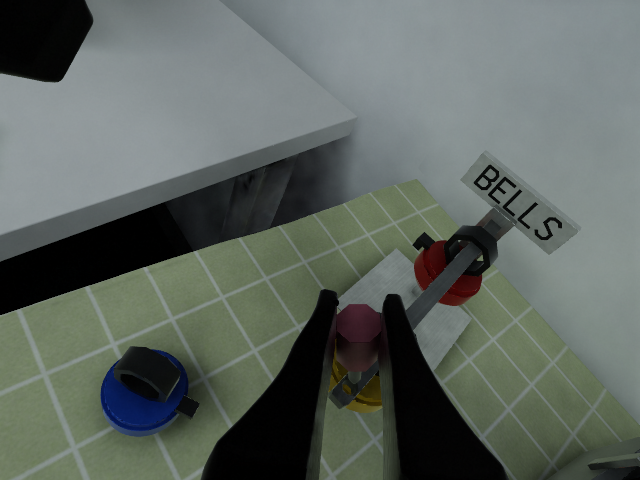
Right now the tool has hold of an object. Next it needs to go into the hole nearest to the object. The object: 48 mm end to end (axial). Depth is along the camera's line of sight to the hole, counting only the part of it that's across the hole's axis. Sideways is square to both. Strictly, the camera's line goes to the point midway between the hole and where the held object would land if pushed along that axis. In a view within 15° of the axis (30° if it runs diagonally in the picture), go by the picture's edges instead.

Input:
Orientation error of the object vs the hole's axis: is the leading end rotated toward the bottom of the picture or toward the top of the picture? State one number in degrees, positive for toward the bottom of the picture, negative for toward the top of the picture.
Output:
16
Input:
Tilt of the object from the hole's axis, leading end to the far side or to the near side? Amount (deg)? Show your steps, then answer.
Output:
Leading end at (354, 381)
30 mm back along its center line: (356, 347)
If it were straight, that would be at (386, 353)
The difference has a component of 15.5 px to the near side
At about 2.22 px/mm, that's 15.5 / 2.22 = 7.0 mm
Its rear end leans asin(7.0 / 30) = 13° that way, so its leading end points to the far side
=> Far side, 13°
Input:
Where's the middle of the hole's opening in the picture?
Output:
(349, 386)
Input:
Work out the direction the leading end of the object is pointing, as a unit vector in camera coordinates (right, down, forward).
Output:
[0.03, 0.66, 0.75]
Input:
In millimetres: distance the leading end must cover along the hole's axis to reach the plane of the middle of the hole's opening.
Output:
4.6 mm
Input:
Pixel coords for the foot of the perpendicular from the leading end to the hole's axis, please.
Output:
(354, 383)
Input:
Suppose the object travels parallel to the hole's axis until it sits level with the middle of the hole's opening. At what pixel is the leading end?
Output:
(349, 385)
